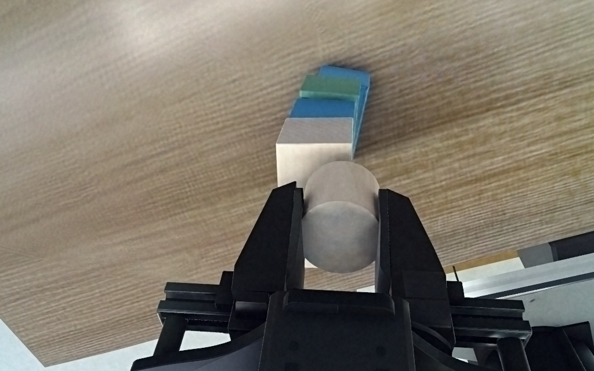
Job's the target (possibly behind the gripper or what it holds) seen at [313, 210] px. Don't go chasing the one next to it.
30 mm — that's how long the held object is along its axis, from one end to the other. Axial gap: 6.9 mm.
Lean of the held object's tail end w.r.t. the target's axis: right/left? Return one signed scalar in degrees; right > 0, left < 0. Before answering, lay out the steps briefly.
Leading end at (342, 194)
30 mm back along its center line: (339, 239)
If it were straight, that would be at (340, 239)
The difference has a component of 0.5 px left
At about 3.08 px/mm, that's 0.5 / 3.08 = 0.2 mm
Its tail end leans asin(0.2 / 30) = 0° that way
Answer: 0

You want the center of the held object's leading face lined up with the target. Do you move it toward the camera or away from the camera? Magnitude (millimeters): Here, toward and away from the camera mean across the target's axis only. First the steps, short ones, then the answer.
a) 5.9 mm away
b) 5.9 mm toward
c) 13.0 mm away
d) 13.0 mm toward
Leading end at (342, 194), target at (313, 210)
Gap along the axis ≈ 6.9 mm
Pushed straight on, it lands at (342, 185)
Its miss has a component of 27.9 px toward the camera
Scale that way ≈ 2.15 px/mm
Offset = 27.9 / 2.15 = 13.0 mm
Answer: c

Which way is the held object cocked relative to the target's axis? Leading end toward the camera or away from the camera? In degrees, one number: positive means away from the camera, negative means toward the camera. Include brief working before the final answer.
Leading end at (342, 194)
30 mm back along its center line: (339, 239)
If it were straight, that would be at (340, 239)
The difference has a component of 0.1 px away from the camera
At about 2.53 px/mm, that's 0.1 / 2.53 = 0.0 mm
Its tail end leans asin(0.0 / 30) = 0° that way
Answer: 0
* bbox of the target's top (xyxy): [274, 141, 352, 270]
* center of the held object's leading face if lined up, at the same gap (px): (312, 219)
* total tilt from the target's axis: 0°
